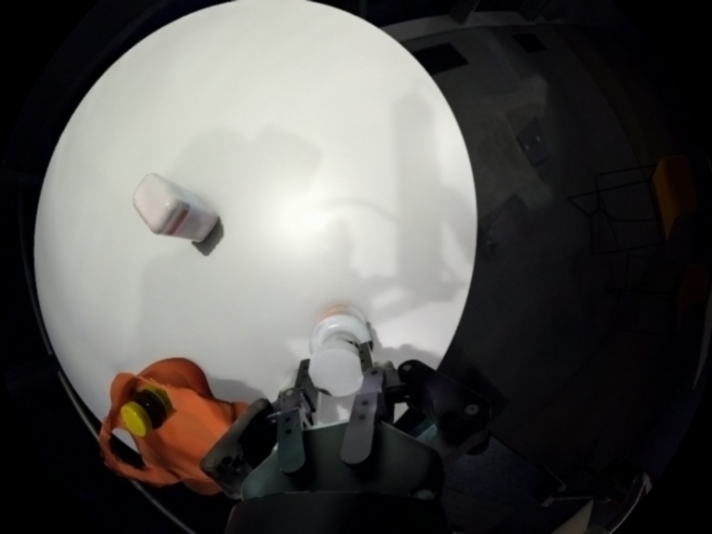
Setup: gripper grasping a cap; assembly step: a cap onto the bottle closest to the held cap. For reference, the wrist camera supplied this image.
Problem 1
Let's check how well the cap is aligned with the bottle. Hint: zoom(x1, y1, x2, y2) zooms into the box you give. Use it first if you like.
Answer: zoom(280, 300, 380, 400)
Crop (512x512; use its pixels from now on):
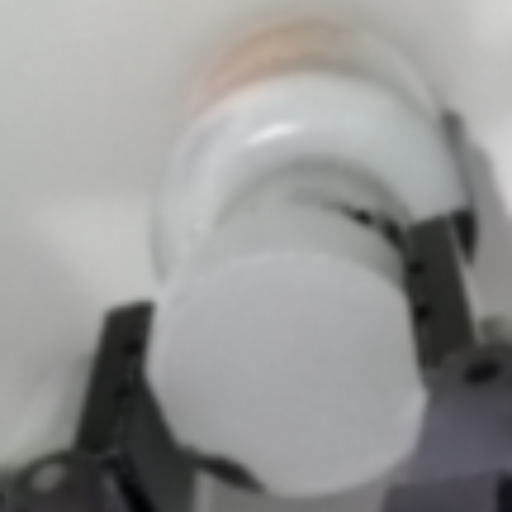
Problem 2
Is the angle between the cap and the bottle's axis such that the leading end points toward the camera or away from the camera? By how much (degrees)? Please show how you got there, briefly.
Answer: If it were straight, the cap would be seen about 22° from end-on
It's seen about 32° from end-on
Its back end leans 32 - 22 = 10° away from the camera, so its leading end points toward the camera
Answer: 10 deg toward
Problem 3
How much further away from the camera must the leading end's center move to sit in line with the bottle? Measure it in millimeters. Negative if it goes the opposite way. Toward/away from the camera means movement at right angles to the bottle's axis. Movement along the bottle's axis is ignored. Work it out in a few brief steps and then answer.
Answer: Leading end at [294, 319], bottle at [314, 287]
Gap along the axis ≈ 13.8 mm
Pushed straight on, it lands at [294, 285]
Its miss has a component of 2.0 px toward the camera
Scale that way ≈ 6.08 px/mm
Offset = 2.0 / 6.08 = 0.3 mm
Answer: 0.3
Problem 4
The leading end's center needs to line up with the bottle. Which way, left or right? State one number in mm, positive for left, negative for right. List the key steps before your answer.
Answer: Leading end at [294, 319], bottle at [314, 287]
Gap along the axis ≈ 13.8 mm
Pushed straight on, it lands at [294, 285]
Its miss has a component of 19.8 px left
Scale that way ≈ 6.57 px/mm
Offset = 19.8 / 6.57 = 3.0 mm
Answer: -3.0
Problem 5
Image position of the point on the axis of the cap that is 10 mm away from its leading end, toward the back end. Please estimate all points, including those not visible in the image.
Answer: [294, 357]
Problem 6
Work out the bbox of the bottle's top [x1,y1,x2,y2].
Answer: [210, 188, 418, 381]
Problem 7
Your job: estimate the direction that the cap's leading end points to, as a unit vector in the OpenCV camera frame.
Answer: [-0.06, -0.18, 0.98]
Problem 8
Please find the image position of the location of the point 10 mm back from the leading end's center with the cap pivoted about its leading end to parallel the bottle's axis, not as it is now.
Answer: [294, 346]
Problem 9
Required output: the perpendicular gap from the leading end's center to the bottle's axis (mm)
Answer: 3.0
